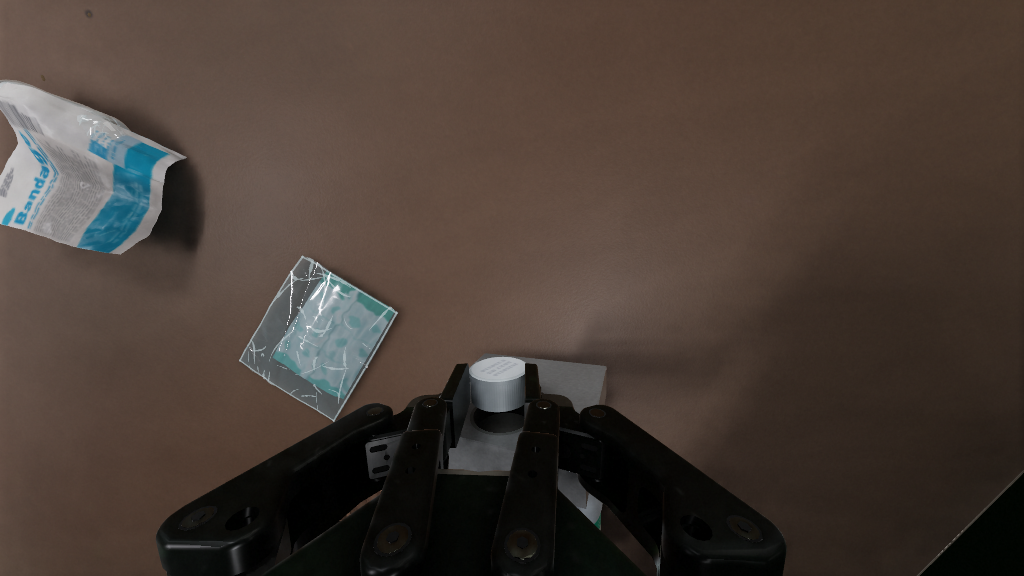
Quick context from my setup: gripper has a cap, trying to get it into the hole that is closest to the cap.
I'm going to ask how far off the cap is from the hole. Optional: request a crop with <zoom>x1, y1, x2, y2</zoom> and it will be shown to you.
<zoom>440, 340, 560, 460</zoom>
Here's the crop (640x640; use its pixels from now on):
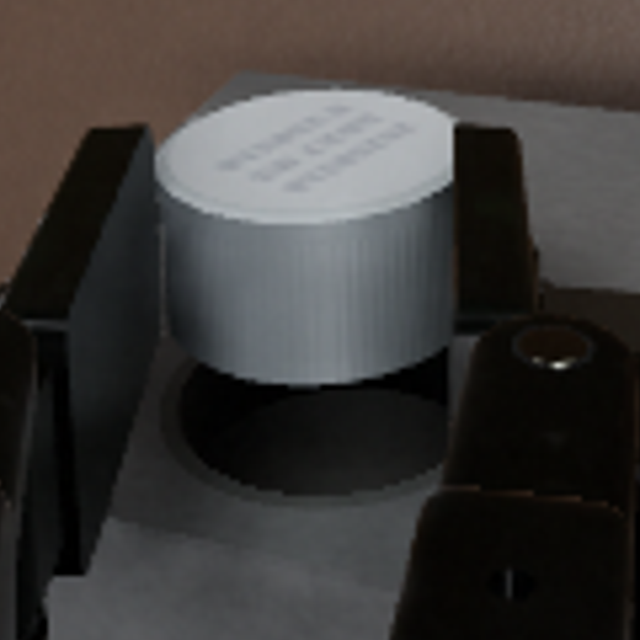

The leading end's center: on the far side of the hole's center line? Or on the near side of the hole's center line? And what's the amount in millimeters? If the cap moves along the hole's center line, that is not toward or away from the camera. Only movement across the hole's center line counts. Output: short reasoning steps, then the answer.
Leading end at (322, 300), hole at (335, 393)
Gap along the axis ≈ 10.1 mm
Pushed straight in, it lands at (329, 394)
Its miss has a component of 0.9 px to the near side
Scale that way ≈ 6.02 px/mm
Offset = 0.9 / 6.02 = 0.1 mm
Answer: 0.1 mm to the near side
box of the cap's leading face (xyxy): [167, 229, 477, 385]
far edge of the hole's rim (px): (329, 308)
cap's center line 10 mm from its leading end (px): (317, 202)
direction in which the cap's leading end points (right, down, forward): [0.04, 0.99, 0.16]
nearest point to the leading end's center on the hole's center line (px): (329, 298)
